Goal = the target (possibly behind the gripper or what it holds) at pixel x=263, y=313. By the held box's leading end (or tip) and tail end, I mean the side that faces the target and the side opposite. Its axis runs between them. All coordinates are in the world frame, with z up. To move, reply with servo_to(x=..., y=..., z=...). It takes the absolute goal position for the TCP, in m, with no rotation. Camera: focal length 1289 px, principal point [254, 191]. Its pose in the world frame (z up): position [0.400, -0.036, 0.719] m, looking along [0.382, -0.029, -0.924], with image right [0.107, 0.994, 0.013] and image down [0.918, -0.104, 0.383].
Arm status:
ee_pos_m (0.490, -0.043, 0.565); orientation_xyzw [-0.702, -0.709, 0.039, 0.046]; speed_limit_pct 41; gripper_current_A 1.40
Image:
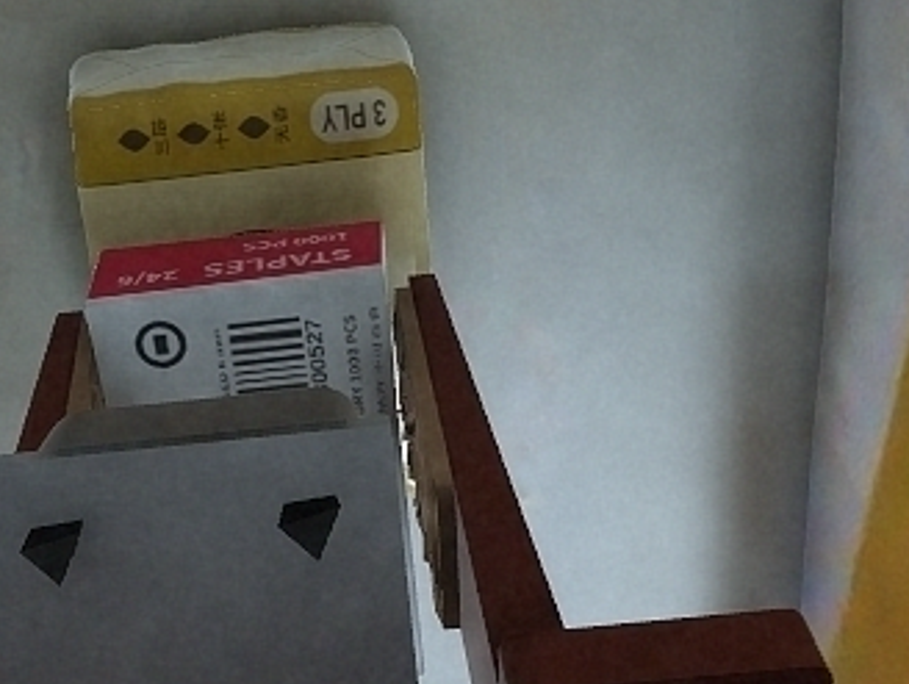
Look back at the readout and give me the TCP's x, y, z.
(0.490, -0.043, 0.565)

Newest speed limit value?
41%

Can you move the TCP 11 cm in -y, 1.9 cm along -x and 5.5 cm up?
servo_to(x=0.471, y=-0.153, z=0.620)
